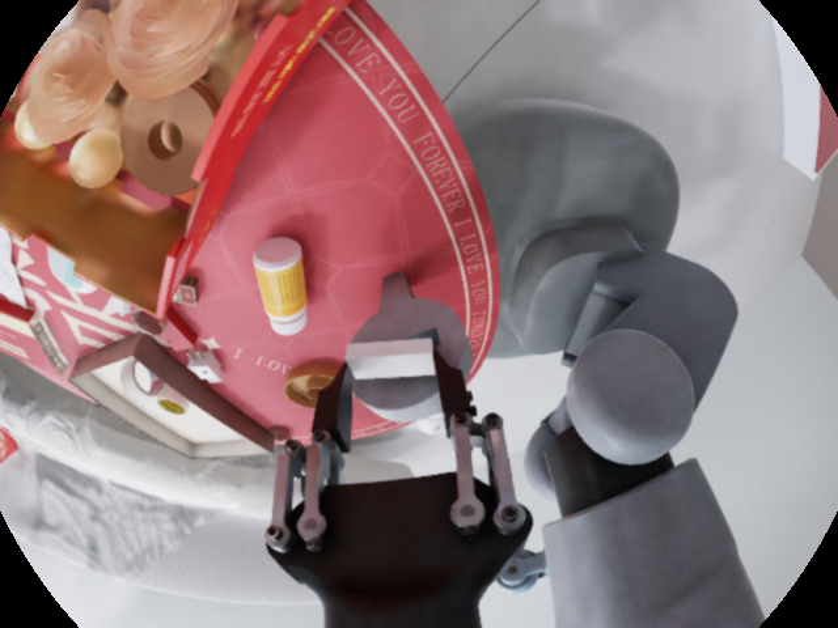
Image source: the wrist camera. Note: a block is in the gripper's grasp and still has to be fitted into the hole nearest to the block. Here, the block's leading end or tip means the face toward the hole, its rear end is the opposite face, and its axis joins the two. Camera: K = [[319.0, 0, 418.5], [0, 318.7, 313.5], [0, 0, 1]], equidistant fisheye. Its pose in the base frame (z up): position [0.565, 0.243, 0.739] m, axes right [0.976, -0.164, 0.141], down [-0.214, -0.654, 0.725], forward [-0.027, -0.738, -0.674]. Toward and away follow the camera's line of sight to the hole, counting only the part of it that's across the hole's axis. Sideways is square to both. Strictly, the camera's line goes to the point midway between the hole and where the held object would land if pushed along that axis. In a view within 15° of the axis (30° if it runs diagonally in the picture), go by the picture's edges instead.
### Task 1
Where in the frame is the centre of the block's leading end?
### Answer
[395, 370]
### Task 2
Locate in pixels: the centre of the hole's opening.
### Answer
[400, 348]
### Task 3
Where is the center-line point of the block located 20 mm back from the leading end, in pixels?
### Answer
[388, 350]
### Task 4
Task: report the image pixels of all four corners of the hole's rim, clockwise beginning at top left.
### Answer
[364, 351], [436, 327], [440, 344], [365, 369]
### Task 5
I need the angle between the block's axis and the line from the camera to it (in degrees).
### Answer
36°
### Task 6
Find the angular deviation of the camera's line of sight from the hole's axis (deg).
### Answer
41°
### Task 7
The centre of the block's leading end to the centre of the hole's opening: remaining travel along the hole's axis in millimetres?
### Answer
6.5 mm
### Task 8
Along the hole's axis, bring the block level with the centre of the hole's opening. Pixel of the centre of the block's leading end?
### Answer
[399, 375]
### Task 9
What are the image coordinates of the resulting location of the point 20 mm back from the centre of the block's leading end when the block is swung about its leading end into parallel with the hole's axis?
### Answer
[380, 353]
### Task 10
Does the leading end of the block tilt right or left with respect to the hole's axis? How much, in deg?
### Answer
left, 14°
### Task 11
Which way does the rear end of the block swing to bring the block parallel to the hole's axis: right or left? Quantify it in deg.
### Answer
left, 14°
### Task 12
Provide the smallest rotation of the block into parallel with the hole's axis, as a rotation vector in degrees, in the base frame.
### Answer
[2, 0, 14]
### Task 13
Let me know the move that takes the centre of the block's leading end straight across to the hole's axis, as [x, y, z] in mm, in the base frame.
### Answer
[3.0, 0.6, -20.0]
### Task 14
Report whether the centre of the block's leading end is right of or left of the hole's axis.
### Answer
left
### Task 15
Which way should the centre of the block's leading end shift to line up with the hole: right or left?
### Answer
right
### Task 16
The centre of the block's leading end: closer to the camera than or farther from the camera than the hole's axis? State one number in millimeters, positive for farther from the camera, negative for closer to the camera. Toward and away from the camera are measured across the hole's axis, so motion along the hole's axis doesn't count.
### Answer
-16.7
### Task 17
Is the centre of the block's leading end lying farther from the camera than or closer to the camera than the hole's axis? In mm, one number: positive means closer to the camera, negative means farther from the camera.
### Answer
16.7
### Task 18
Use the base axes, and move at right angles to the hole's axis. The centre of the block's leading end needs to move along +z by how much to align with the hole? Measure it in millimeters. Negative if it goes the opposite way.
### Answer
-20.0
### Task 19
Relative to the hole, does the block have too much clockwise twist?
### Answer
Yes.
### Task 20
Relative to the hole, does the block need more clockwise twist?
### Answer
No.
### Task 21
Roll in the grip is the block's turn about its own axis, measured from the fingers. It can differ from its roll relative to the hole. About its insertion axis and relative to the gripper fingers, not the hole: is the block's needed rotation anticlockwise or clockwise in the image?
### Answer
anticlockwise
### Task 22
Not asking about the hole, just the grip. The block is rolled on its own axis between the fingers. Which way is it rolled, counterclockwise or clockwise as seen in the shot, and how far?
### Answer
Clockwise, 7°
